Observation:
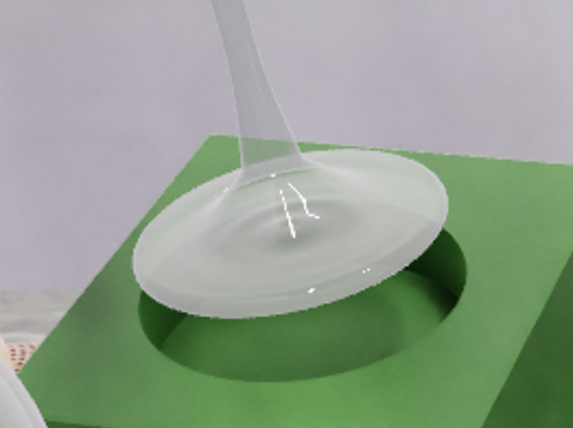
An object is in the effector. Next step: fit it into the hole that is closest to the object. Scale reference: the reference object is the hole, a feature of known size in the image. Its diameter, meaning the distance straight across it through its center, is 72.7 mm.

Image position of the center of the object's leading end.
(293,239)
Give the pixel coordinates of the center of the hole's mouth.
(303,285)
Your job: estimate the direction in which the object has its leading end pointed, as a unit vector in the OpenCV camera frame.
[0.14, 0.80, 0.58]
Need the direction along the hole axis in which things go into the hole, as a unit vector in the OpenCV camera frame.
[0.05, 0.77, 0.64]
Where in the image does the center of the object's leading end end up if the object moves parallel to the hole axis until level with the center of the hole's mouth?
(302,284)
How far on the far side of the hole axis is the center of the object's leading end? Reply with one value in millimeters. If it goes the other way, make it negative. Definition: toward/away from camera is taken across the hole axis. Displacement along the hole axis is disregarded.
1
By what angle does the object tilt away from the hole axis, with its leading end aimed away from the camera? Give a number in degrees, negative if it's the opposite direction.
-5
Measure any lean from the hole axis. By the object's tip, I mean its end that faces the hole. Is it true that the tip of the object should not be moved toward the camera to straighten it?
Yes
